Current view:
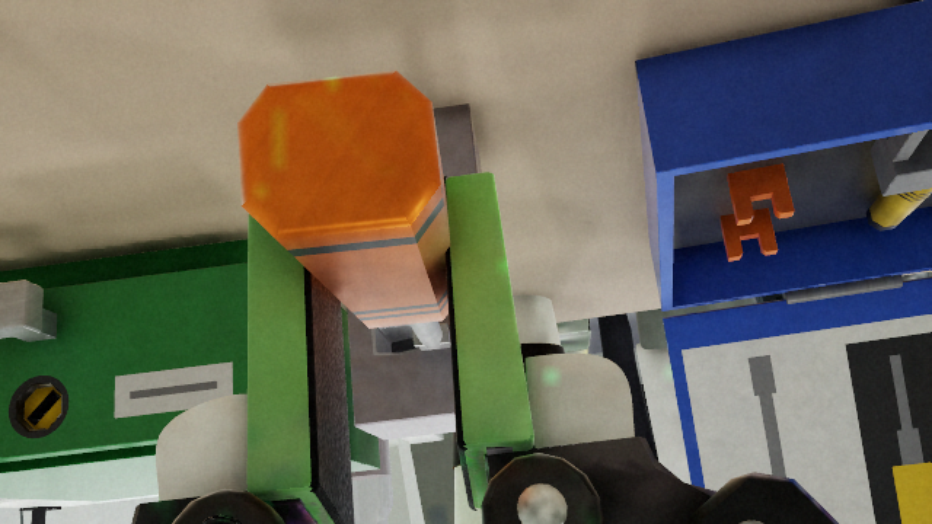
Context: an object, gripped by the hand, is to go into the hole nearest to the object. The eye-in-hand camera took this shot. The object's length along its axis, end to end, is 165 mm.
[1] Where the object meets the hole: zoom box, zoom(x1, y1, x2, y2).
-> zoom(340, 250, 530, 440)
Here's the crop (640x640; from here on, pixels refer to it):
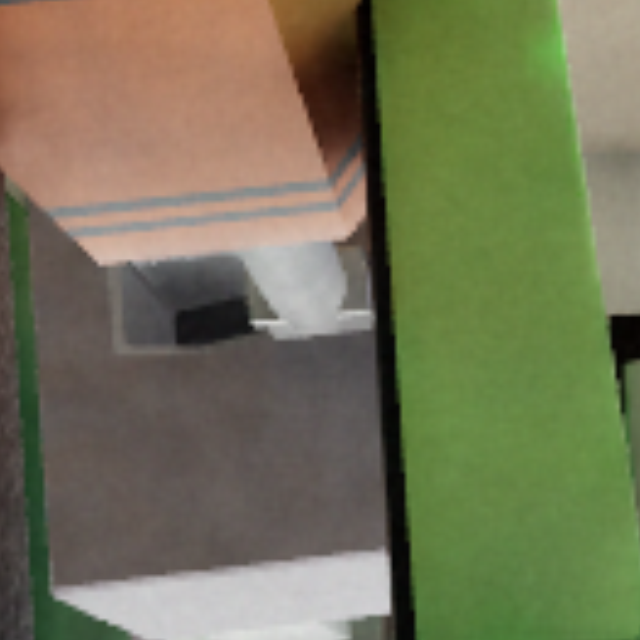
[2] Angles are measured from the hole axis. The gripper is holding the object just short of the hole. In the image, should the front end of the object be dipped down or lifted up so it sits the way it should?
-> down
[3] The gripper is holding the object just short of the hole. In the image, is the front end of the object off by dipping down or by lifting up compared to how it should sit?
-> up
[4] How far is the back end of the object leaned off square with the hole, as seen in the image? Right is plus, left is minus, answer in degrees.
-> 4.2°
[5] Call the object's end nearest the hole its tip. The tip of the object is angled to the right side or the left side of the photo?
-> It is angled to the left side.
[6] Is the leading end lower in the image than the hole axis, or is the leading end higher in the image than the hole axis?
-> Lower
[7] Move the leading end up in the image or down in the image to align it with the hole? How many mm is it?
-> Up, 3 mm
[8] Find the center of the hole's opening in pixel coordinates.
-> [194, 290]
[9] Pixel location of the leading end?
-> [325, 322]
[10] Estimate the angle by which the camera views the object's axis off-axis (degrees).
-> 6.9 deg
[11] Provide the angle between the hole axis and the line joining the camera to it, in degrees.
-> 15.4 deg
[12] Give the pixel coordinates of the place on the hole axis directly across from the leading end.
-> [193, 288]
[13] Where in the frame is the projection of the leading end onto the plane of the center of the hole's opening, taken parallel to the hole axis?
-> [326, 324]
